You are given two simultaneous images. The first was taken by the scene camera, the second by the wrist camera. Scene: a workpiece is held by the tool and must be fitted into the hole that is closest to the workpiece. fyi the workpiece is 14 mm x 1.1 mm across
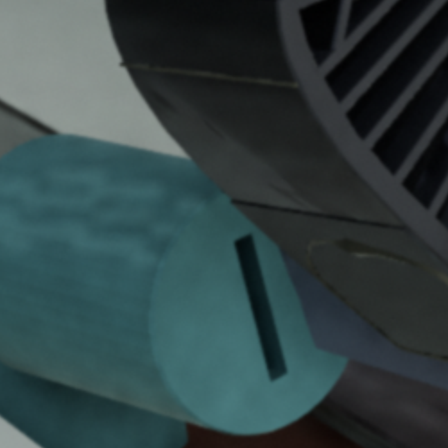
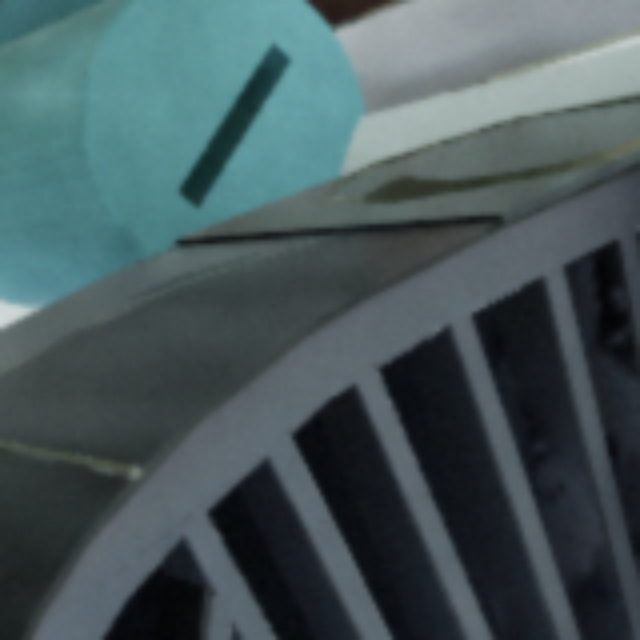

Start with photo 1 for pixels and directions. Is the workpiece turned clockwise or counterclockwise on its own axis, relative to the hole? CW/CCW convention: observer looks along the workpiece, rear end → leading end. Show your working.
Across its leading end, its midline runs from (272,218) to (320,345)
Matched to the hole, that would run from (280,214) to (312,349)
So it's rolled about 8° counterclockwise
Final answer: counterclockwise
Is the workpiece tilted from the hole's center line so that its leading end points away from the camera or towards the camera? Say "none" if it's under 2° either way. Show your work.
If it were straight, the workpiece would be seen about 37° from end-on
It's seen about 38° from end-on
Its rear end leans 38 - 37 = 1° away from the camera, so its leading end points towards the camera
Final answer: none
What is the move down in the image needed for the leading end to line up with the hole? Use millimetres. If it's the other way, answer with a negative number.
3.2
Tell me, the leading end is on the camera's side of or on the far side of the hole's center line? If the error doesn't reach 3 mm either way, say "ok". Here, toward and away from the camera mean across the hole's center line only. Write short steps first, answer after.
Photo 1: leading end at (296,282), hole at (261,308)
Photo 2: leading end at (332,205), hole at (236,123)
Let g be the gap along the axis, d the offset away from photo 1's camera, and s the offset downward in photo 1
s ≈ -3.2 mm
In photo 1 it looks 2.6 mm out along the axis: 0.6 g + 0.8 d + 0.01 s = 2.6
In photo 2 it looks 7.2 mm across the axis (down is positive): -1.0 d - 0.07 s = 7.2
Solving: g = 13.7 mm, d = -7.0 mm
Final answer: camera's side
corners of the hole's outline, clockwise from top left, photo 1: (233,241), (251,232), (287,373), (270,382)
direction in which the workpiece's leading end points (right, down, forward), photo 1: [-0.61, -0.22, 0.76]
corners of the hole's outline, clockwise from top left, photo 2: (272,42), (291,59), (198,209), (177,191)
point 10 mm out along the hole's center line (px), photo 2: (307,105)
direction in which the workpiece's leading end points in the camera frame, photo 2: [-0.61, 0.17, 0.78]
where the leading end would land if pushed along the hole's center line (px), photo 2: (231,222)
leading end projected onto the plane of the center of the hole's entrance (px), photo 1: (212,261)
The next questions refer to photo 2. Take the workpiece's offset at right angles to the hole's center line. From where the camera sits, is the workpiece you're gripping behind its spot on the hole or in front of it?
In front
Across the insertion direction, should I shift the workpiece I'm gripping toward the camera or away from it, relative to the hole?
I should shift it away from the camera.
